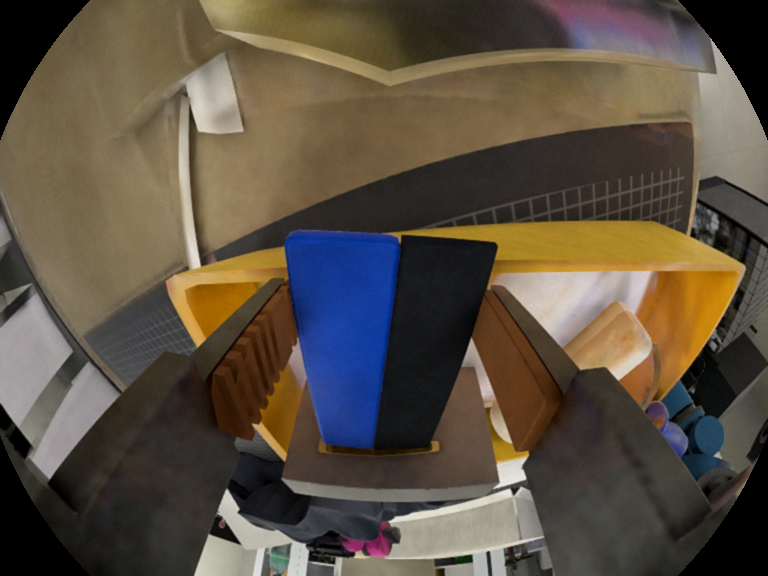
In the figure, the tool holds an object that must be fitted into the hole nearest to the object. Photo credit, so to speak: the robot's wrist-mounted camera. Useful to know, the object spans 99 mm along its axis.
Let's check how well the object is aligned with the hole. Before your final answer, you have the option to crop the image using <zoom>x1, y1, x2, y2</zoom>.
<zoom>220, 160, 550, 490</zoom>
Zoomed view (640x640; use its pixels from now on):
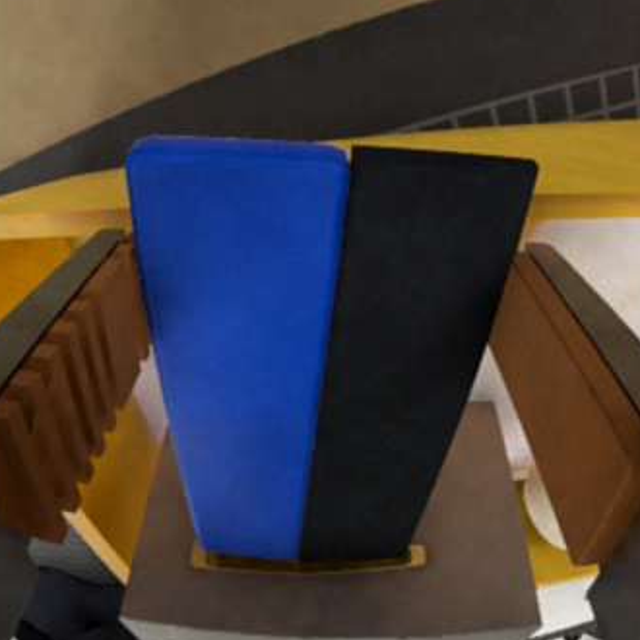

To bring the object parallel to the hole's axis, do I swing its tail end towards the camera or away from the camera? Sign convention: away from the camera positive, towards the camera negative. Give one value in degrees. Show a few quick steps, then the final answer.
If it were straight, the object would be seen about 24° from end-on
It's seen about 24° from end-on
Its tail end leans 24 - 24 = 0°
Final answer: 0

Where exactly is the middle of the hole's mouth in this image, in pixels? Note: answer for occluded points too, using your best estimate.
(308, 559)

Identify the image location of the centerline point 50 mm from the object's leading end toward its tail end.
(320, 430)

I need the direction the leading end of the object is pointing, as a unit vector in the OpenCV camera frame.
[-0.07, 0.82, 0.57]

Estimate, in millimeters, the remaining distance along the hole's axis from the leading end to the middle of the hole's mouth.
4.4 mm

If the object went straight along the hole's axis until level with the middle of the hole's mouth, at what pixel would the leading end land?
(304, 560)

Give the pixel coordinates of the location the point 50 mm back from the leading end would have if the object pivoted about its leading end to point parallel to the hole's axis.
(298, 426)

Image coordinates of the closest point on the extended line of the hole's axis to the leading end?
(307, 552)

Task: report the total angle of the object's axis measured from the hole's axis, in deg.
4°
